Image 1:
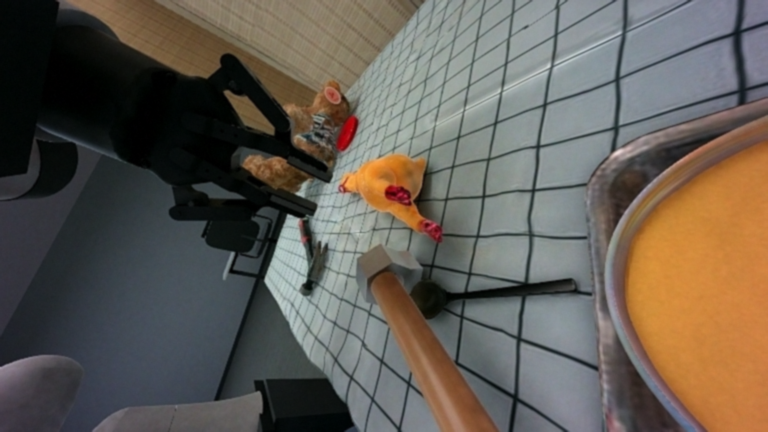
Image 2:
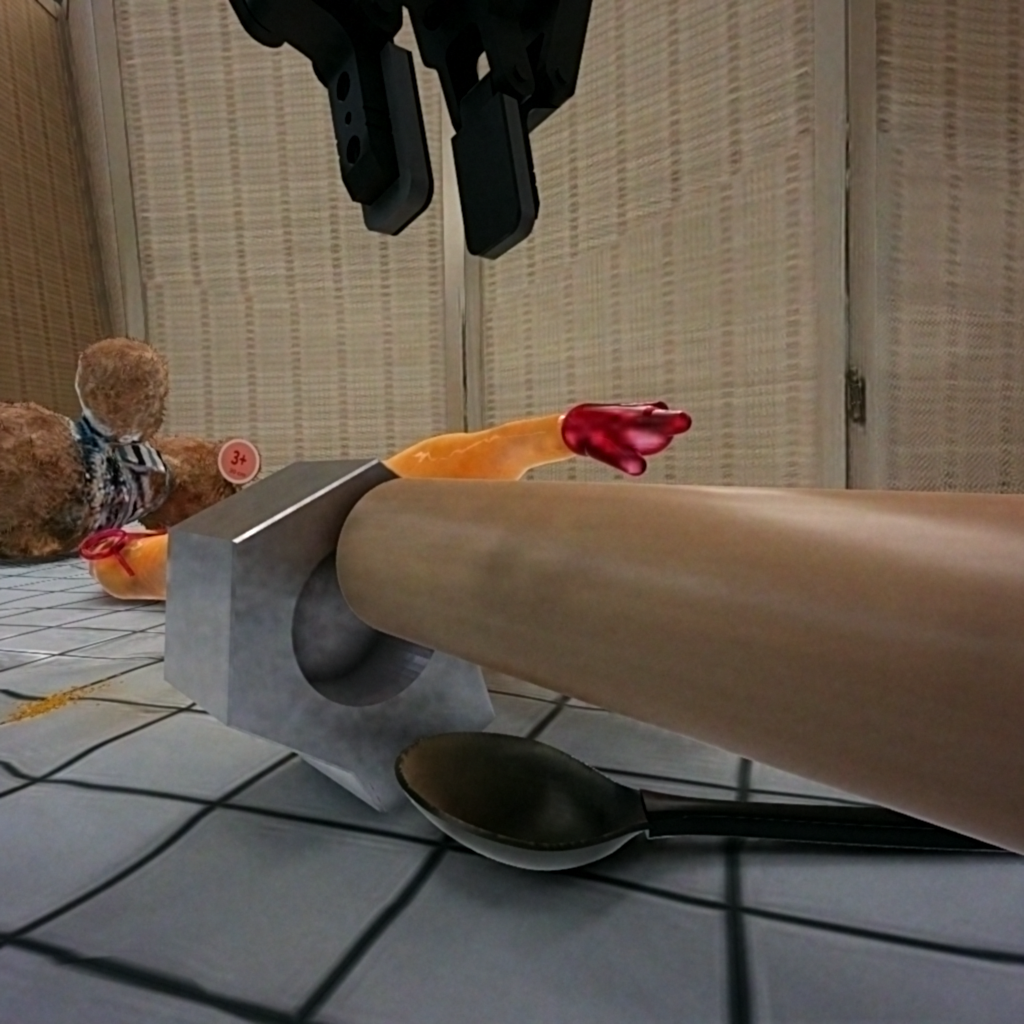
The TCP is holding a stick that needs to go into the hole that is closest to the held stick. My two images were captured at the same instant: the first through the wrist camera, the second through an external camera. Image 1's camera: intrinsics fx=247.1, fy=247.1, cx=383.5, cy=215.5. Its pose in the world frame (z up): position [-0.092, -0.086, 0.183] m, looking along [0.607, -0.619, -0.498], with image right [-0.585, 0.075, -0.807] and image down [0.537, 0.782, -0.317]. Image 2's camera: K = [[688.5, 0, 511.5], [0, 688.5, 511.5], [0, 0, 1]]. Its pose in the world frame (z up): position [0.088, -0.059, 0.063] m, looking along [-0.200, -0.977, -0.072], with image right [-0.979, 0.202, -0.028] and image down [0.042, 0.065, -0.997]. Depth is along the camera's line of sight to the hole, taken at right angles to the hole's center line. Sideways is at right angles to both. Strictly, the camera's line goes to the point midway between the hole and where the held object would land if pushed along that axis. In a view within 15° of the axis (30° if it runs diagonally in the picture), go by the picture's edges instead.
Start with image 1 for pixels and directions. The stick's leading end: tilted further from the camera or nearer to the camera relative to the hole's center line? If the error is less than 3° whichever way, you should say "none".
none

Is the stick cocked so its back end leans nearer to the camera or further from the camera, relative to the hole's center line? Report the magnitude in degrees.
Further, 1°

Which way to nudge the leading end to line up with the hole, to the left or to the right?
Right

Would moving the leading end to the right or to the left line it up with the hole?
Right

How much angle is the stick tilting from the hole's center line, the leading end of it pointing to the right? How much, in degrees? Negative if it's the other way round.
0

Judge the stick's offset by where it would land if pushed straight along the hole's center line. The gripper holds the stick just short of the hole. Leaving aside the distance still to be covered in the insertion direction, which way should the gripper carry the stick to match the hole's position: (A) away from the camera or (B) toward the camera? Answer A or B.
A

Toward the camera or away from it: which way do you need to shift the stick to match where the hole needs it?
Away
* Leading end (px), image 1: [384, 283]
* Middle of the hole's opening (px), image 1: [390, 286]
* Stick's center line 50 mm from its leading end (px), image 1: [408, 325]
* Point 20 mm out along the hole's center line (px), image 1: [398, 300]
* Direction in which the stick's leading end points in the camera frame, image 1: [-0.37, -0.41, 0.83]
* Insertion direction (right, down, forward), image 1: [-0.36, -0.41, 0.84]
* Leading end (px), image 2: [404, 554]
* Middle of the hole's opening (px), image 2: [373, 620]
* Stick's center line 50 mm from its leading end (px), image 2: [632, 596]
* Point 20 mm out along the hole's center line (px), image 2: [440, 639]
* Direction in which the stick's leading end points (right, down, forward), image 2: [-0.66, -0.05, 0.75]
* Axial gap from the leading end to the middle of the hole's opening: 4.3 mm
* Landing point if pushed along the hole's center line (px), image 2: [390, 552]
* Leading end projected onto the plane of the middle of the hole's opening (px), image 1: [382, 280]
